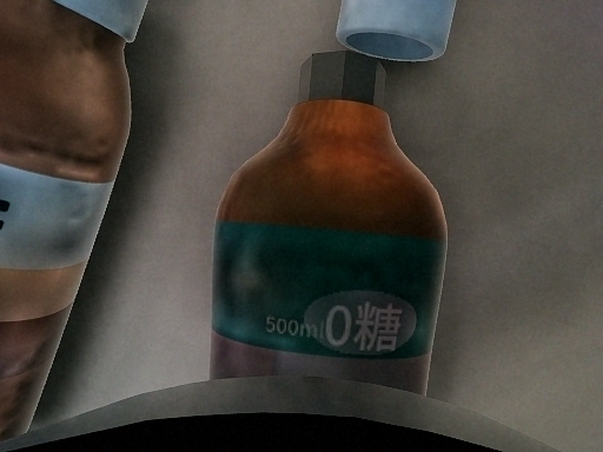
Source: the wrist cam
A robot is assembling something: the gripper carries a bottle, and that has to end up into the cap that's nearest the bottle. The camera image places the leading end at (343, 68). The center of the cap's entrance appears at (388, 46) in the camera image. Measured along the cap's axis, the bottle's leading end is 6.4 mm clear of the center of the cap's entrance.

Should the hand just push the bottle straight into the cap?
No. Swing the bottle's back end 6° left and 10° away from the camera, pivoting on its leading end. Move the bottle 11 mm right and 6 mm toward the camera. Then slide it straight in.
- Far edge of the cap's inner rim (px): (384, 57)
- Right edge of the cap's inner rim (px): (432, 54)
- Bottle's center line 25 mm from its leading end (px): (335, 154)
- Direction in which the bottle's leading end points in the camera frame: [0.09, -1.00, 0.04]
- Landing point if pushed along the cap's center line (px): (347, 45)
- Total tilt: 12°
